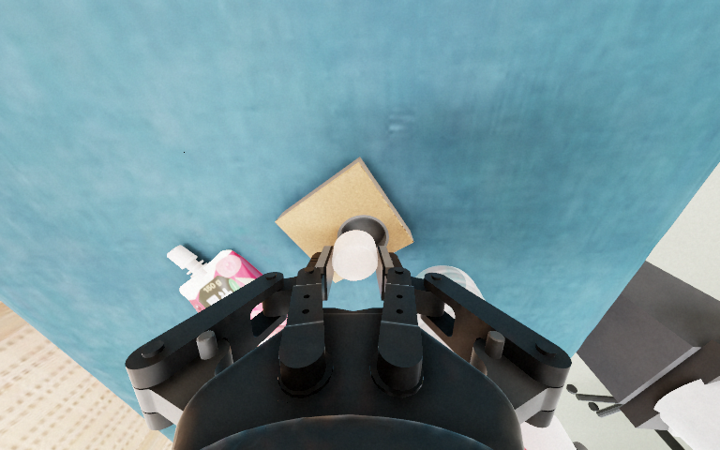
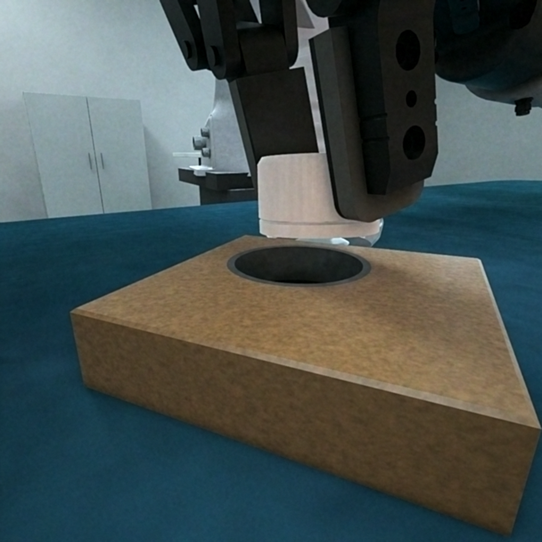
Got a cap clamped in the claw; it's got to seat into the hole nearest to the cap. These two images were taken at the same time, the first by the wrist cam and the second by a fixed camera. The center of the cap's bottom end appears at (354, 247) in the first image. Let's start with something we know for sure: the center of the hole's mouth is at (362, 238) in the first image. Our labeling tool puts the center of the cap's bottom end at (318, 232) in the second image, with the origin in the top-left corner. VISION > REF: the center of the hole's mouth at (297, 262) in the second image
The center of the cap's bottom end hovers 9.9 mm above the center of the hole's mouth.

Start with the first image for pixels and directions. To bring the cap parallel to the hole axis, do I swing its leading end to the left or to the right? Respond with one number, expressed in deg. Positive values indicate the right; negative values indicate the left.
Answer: +4
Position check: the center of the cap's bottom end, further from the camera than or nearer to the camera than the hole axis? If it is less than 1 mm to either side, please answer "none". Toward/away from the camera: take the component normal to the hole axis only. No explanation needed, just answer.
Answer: Further
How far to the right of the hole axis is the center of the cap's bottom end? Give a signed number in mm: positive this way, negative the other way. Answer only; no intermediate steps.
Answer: -6
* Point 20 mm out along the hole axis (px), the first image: (362, 252)
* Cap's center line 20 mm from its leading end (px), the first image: (354, 264)
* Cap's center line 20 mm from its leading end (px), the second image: (318, 156)
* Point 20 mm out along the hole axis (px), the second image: (299, 193)
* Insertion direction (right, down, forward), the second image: [0.00, 0.95, 0.32]
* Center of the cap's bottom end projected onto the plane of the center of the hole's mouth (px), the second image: (316, 266)
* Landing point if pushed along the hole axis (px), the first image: (355, 240)
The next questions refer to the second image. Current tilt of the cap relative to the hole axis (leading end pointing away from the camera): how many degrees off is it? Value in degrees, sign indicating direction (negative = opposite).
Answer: -3
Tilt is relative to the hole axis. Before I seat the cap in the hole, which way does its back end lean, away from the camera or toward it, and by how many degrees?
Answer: Away from the camera, by 3 degrees.
